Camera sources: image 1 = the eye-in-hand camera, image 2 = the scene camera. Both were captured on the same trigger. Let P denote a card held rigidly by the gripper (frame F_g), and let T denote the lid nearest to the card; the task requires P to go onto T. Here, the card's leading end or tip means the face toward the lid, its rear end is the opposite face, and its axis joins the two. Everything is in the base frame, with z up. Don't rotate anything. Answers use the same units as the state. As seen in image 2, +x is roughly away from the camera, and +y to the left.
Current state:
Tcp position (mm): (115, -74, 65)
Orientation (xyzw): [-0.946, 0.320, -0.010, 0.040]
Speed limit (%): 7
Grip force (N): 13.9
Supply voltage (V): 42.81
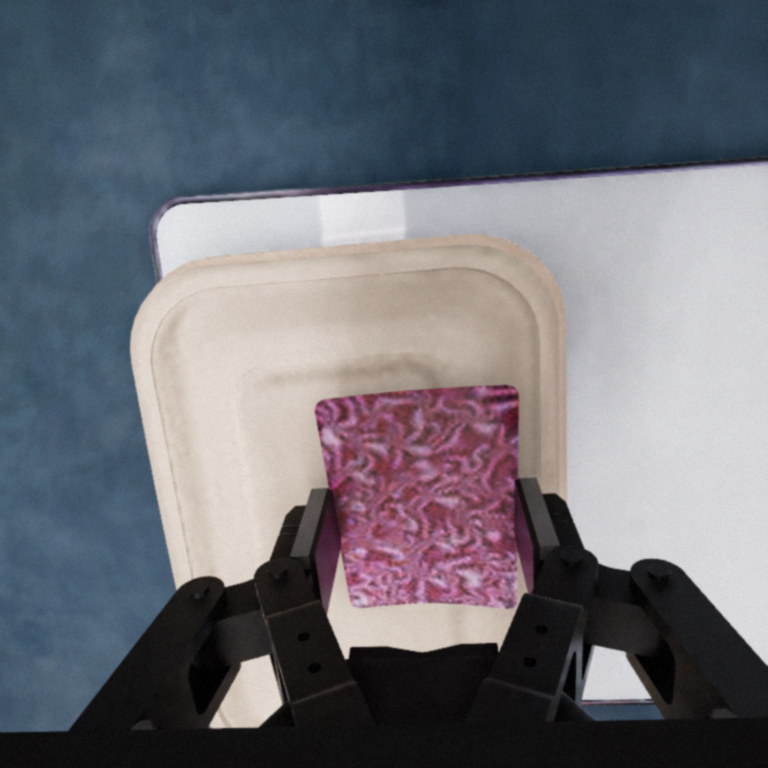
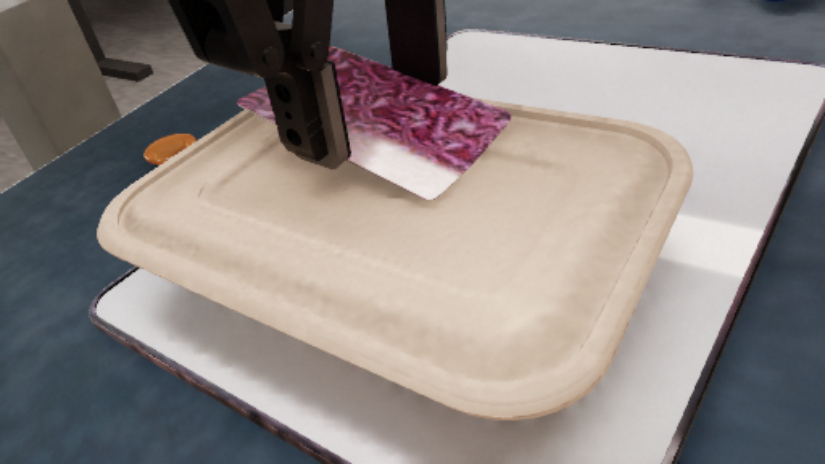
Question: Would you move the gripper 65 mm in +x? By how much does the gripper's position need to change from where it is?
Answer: (65, 0, 0)
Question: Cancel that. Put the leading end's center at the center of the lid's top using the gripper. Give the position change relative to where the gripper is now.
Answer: (-31, 1, -11)
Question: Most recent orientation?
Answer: [-0.946, 0.320, -0.010, 0.040]
